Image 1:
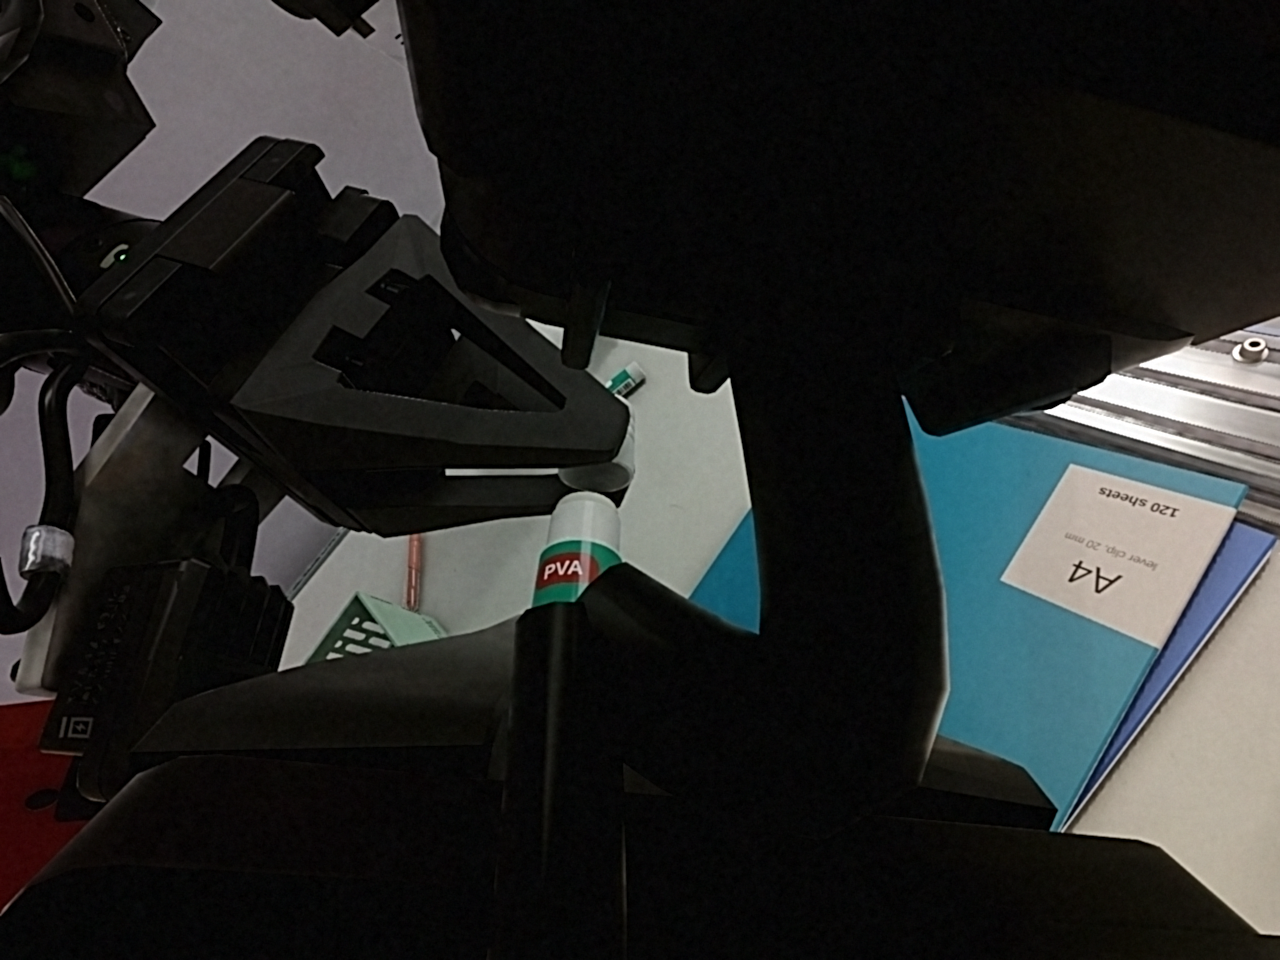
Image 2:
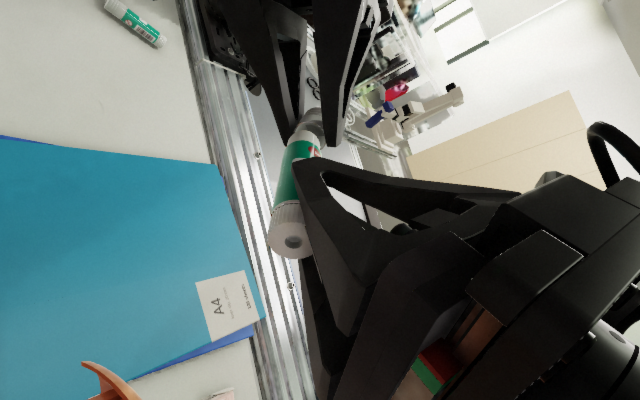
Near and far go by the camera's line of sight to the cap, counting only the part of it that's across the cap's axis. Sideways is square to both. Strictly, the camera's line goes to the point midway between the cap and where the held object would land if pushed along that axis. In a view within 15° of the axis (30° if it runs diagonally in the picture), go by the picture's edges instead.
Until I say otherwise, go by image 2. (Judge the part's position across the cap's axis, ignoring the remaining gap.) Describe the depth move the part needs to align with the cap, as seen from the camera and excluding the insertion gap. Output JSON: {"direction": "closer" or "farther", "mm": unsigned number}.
{"direction": "farther", "mm": 1.3}
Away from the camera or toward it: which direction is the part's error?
Toward the camera.
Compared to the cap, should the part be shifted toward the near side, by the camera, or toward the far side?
Toward the far side, 1.3 mm.
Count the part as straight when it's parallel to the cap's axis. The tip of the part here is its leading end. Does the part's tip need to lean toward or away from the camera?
It needs to lean toward the camera.
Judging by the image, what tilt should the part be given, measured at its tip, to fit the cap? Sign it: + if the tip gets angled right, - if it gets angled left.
12°
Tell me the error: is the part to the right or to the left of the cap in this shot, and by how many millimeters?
To the left, 1.2 millimeters
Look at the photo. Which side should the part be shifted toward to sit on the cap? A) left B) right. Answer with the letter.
B
